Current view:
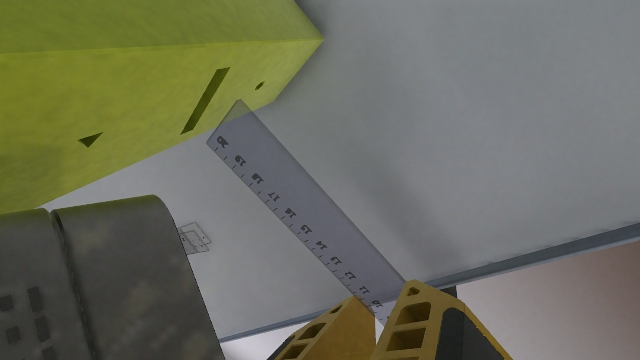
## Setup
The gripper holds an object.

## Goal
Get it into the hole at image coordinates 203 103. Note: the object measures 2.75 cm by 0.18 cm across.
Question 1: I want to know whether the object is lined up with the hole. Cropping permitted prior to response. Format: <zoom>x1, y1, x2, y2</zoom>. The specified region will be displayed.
<zoom>150, 0, 460, 310</zoom>
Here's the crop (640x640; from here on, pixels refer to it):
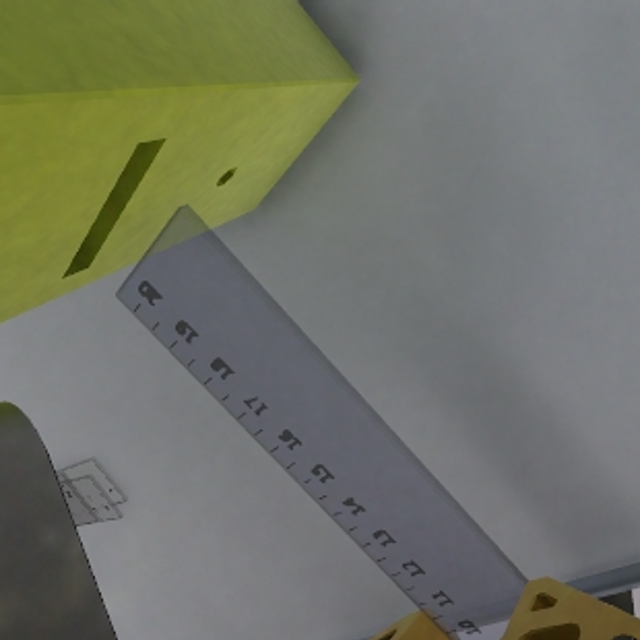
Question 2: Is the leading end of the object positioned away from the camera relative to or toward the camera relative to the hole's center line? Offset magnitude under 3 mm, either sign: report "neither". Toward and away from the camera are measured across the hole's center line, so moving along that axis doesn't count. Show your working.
Leading end at x=147, y=252, hole at x=110, y=214
Gap along the axis ≈ 4.8 mm
Pushed straight in, it lands at x=128, y=232
Its miss has a component of 25.8 px away from the camera
Scale that way ≈ 2.1 px/mm
Offset = 25.8 / 2.1 = 12.3 mm
Answer: Away
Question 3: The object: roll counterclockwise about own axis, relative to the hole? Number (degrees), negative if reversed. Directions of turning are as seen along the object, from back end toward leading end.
-1
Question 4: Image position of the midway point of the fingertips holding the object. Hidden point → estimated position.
x=490, y=610
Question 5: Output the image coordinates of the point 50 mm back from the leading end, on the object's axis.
x=326, y=442
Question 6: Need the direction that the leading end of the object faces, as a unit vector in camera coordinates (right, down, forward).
[-0.66, -0.73, -0.17]
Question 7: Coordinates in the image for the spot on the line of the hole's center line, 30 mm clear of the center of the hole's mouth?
x=239, y=351
